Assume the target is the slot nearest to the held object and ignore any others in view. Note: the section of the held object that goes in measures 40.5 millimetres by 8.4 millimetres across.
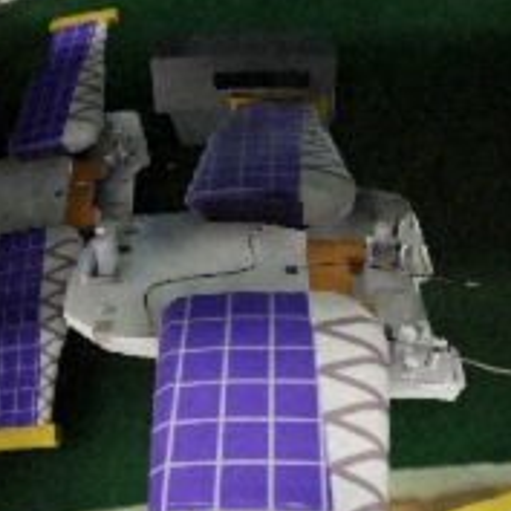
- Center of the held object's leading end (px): (277, 100)
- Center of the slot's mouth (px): (262, 79)
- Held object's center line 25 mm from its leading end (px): (278, 116)
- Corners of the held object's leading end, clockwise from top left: (230, 90), (325, 95), (324, 110), (230, 106)
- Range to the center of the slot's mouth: 33.9 cm
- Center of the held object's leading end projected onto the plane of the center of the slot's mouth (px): (275, 90)
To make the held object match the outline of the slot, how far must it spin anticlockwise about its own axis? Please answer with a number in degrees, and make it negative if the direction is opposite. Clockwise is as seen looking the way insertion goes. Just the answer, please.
1
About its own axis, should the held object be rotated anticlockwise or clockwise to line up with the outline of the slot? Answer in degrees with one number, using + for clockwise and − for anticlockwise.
-1
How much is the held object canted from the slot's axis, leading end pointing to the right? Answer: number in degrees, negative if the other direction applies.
3
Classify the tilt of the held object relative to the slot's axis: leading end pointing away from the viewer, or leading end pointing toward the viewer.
Away
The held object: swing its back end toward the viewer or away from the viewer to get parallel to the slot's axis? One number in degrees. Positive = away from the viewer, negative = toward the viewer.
8
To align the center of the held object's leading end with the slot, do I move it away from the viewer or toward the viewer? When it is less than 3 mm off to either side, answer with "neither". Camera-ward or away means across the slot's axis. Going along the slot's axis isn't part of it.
Toward
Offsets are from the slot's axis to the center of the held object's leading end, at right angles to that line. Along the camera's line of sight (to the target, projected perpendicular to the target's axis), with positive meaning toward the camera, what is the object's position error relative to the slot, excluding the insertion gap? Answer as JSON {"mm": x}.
{"mm": -7.0}
